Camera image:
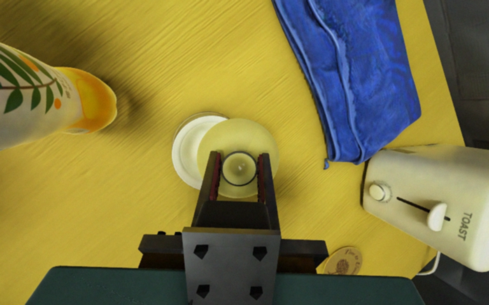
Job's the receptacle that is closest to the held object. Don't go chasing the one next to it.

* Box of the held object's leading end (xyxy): [197, 118, 278, 197]

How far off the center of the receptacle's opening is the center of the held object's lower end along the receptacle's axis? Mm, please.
Hard to tell when looking along the axis: probably 47 to 70 mm. A side view would help.
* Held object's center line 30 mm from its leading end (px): [239, 168]
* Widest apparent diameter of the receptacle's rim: 76 px
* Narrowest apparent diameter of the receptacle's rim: 72 px
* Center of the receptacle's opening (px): [213, 154]
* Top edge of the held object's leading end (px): [238, 118]
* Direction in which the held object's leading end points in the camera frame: [-0.05, -0.20, 0.98]
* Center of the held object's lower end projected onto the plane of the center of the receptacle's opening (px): [228, 148]

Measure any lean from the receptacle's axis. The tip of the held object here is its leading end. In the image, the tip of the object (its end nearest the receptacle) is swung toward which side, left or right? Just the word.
right

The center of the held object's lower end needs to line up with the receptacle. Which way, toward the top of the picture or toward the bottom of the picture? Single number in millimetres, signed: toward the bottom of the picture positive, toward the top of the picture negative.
6.4

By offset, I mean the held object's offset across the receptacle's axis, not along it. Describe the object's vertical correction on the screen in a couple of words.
Move it down
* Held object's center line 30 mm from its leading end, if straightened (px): [247, 169]

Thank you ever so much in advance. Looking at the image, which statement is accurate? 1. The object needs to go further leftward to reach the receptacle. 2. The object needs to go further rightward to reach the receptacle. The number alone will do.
1

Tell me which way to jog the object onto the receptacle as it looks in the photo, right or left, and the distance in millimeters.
Left, 18.1 millimeters
